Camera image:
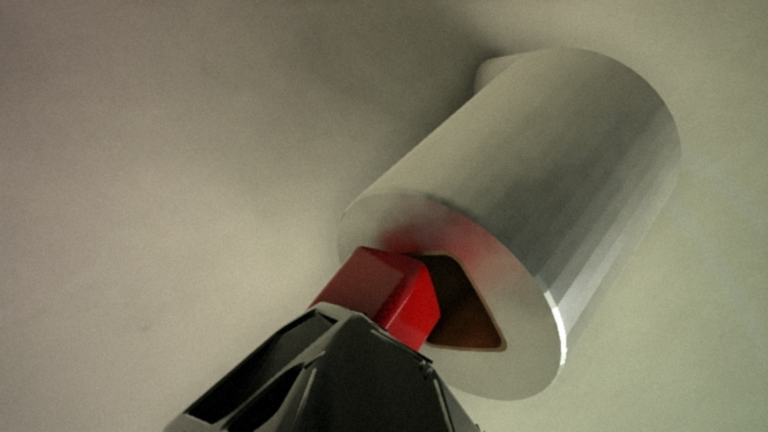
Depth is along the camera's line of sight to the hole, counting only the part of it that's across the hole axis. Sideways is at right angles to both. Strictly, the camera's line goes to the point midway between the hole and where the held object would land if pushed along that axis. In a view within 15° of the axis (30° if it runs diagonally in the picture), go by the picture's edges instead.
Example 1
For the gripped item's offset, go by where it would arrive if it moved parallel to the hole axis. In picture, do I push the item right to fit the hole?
Yes
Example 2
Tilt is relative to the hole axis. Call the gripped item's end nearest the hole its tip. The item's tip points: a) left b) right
a
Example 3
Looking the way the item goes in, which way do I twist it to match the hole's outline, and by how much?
Counterclockwise, 22°
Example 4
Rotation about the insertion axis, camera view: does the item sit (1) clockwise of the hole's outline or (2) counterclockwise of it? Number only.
1
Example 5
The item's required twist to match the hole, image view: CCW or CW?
CCW
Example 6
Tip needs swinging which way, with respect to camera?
Away from the camera.
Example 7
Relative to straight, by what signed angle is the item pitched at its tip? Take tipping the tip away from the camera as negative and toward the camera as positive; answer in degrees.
+2°
